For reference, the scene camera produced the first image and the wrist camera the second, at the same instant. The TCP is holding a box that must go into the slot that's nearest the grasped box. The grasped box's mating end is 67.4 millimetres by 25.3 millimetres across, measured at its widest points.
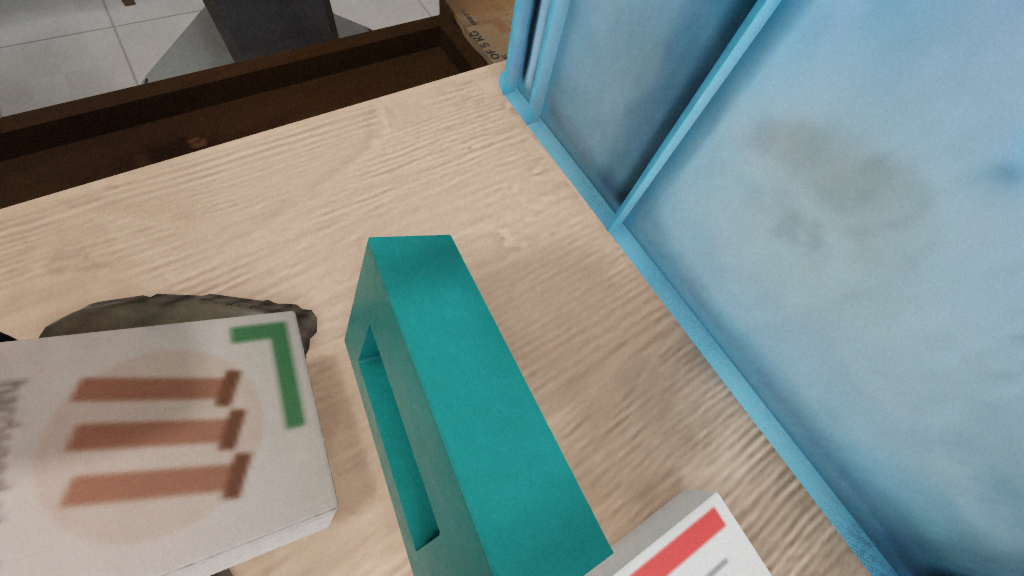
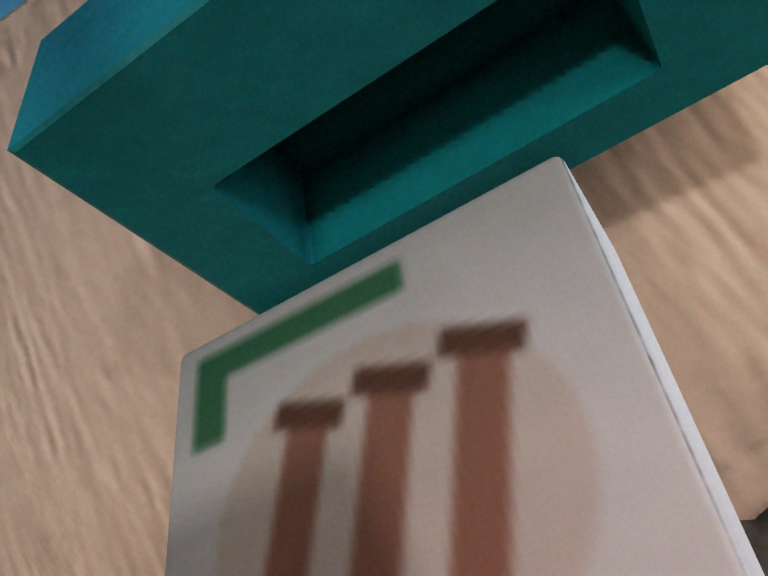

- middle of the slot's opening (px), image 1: (391, 431)
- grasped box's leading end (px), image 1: (311, 412)
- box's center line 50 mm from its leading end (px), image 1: (99, 466)
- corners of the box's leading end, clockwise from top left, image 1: (295, 309), (339, 506), (330, 527), (291, 346)
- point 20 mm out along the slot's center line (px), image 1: (325, 453)
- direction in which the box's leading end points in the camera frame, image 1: [0.80, -0.10, 0.59]
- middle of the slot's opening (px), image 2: (431, 128)
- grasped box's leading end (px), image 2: (391, 303)
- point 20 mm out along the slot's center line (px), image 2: (458, 219)
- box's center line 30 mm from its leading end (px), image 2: (423, 483)
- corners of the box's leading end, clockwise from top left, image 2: (178, 355), (558, 149), (616, 248), (277, 408)
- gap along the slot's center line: 19.6 mm
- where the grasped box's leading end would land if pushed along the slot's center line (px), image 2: (374, 216)
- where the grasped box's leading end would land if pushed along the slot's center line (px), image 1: (371, 396)
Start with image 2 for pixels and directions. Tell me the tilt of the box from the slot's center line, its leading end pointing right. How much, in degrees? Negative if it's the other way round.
0
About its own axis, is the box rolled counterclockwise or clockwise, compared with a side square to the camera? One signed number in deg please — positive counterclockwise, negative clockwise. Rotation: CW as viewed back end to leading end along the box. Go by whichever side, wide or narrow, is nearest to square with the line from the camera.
26
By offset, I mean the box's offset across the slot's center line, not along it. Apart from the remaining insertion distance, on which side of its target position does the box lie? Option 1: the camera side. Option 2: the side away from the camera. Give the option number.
2
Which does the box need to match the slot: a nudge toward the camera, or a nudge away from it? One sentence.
It needs a nudge toward the camera.
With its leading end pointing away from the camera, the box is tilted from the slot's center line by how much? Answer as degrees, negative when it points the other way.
0
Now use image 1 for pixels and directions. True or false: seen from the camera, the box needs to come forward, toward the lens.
True
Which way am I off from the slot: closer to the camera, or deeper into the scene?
Deeper into the scene.
